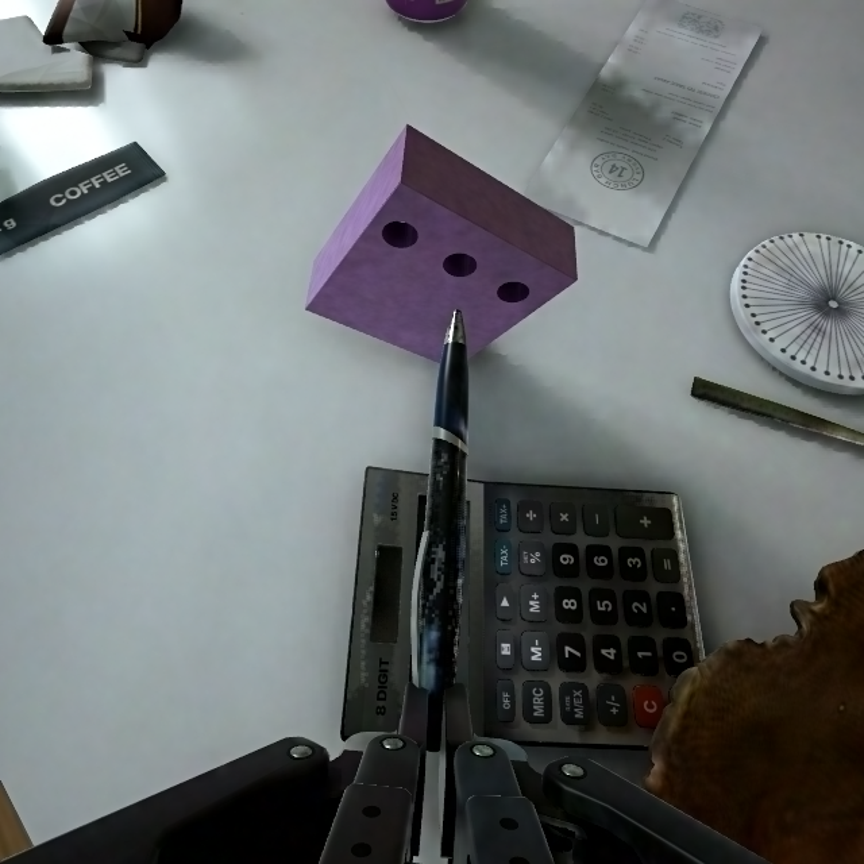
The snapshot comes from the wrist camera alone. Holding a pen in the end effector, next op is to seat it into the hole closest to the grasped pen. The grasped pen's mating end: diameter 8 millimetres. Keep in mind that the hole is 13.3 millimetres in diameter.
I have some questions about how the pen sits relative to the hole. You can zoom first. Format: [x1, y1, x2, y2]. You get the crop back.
[340, 130, 570, 360]
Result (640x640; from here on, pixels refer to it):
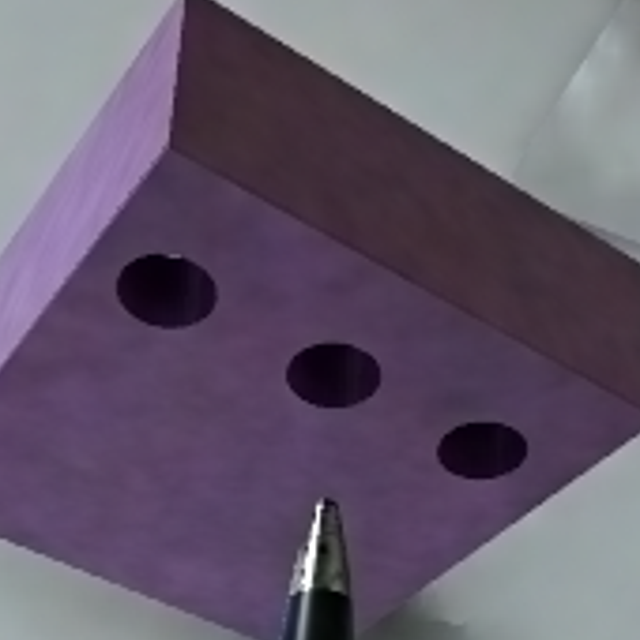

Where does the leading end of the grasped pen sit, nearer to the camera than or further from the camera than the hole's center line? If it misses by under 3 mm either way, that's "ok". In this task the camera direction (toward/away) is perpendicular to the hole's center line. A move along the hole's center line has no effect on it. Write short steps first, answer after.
Leading end at (325, 505), hole at (333, 376)
Gap along the axis ≈ 27.0 mm
Pushed straight in, it lands at (333, 345)
Its miss has a component of 31.3 px nearer to the camera
Scale that way ≈ 5.04 px/mm
Offset = 31.3 / 5.04 = 6.2 mm
=> Nearer

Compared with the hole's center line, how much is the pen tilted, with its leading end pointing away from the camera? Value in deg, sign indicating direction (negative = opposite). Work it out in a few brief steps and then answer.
Leading end at (325, 505)
10 mm back along its center line: (322, 573)
If it were straight, that would be at (322, 569)
The difference has a component of 4.3 px further from the camera
At about 4.53 px/mm, that's 4.3 / 4.53 = 0.9 mm
Its back end leans asin(0.9 / 10) = 5° that way, so its leading end points nearer to the camera
=> -5

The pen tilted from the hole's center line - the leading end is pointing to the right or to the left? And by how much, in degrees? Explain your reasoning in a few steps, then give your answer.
Leading end at (325, 505)
10 mm back along its center line: (322, 573)
If it were straight, that would be at (322, 569)
The difference has a component of 0.5 px to the left
At about 7.9 px/mm, that's 0.5 / 7.9 = 0.1 mm
Its back end leans asin(0.1 / 10) = 1° that way, so its leading end points to the right
=> 1° right
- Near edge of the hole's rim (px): (335, 342)
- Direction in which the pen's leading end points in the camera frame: [0.06, -0.94, 0.33]
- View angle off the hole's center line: 49°
